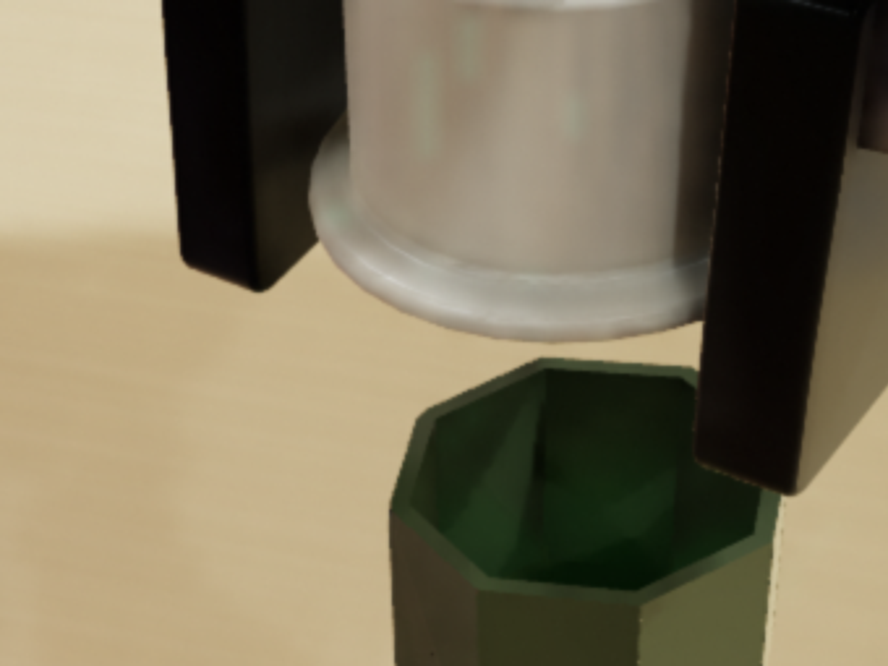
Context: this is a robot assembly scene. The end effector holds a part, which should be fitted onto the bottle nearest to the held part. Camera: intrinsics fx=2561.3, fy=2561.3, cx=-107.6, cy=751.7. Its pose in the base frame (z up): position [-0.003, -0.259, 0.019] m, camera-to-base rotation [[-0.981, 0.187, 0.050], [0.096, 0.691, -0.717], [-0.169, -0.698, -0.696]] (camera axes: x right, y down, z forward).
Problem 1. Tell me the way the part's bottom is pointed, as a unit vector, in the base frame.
[0.00, -0.01, -1.00]
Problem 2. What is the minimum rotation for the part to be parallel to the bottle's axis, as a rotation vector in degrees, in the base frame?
[1, 0, 0]
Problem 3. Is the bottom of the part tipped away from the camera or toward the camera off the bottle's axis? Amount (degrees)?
Away, 0.6°
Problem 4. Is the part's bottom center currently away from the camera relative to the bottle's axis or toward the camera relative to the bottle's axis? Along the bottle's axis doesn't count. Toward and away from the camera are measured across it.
Away
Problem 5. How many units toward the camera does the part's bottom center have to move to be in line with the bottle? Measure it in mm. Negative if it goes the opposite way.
3.9
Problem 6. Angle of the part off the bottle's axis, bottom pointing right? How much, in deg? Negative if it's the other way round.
0.0
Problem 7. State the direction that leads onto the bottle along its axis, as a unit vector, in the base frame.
[0.00, 0.00, -1.00]
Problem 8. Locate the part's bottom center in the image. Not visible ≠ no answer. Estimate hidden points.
[574, 187]
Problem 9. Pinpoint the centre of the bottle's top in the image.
[590, 473]
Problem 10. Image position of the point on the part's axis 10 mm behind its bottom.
[576, 59]
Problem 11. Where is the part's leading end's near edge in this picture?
[569, 350]
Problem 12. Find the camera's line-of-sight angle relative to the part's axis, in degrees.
55.7°
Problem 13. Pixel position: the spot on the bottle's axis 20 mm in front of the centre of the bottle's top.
[597, 246]
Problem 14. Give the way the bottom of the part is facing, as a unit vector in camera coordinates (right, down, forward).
[0.17, 0.69, 0.70]
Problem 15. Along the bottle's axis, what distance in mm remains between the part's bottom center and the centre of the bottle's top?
22.2 mm
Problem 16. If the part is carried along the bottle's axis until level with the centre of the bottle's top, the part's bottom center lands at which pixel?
[569, 440]
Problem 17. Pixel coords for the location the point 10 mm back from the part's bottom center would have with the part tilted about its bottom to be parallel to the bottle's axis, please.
[576, 58]
